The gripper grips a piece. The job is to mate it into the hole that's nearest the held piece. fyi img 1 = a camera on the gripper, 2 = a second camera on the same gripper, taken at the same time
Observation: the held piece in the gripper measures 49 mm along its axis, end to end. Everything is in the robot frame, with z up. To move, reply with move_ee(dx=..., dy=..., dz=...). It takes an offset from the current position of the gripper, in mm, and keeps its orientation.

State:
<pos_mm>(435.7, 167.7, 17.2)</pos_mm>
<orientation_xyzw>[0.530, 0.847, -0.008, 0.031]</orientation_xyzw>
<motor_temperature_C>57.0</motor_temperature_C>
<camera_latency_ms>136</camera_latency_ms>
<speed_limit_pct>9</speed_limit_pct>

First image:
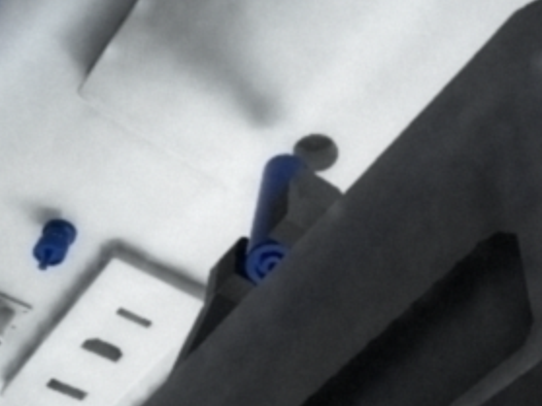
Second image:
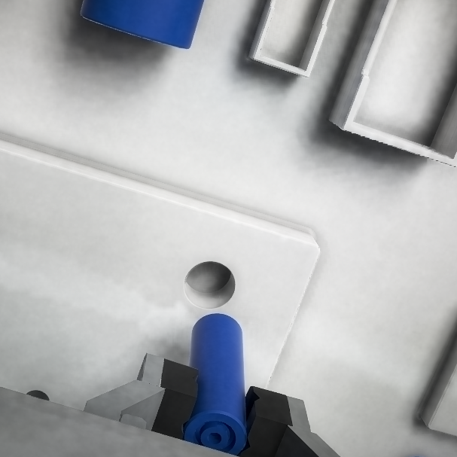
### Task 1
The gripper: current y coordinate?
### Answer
167.7
